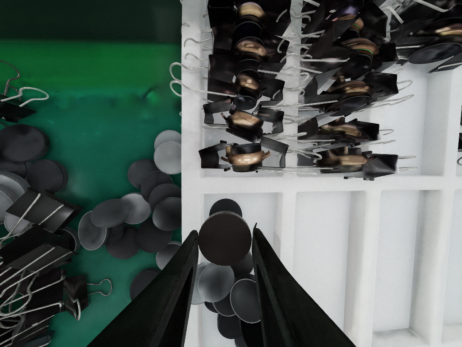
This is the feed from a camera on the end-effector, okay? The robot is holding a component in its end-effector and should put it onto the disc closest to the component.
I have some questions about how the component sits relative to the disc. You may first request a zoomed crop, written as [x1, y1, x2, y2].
[140, 160, 280, 300]
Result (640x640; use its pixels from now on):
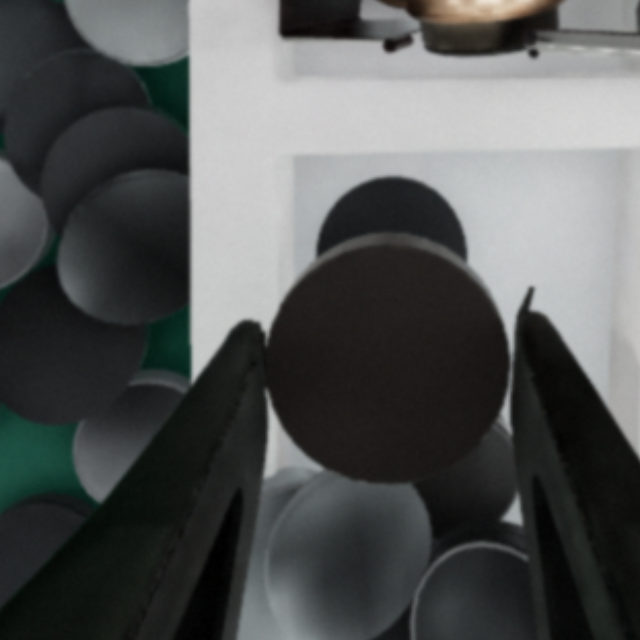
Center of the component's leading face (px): (389, 344)
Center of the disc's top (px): (393, 257)
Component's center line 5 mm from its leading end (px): (388, 360)
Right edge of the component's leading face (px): (501, 326)
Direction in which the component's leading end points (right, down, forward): [-0.01, -0.05, 1.00]
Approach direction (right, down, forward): [-0.10, -0.05, 0.99]
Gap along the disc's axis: 76.7 mm
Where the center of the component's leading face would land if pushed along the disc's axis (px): (372, 209)
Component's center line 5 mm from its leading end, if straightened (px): (391, 360)
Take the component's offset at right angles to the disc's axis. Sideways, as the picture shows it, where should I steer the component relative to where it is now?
Further right
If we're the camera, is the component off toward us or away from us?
toward us
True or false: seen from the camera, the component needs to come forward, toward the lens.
False
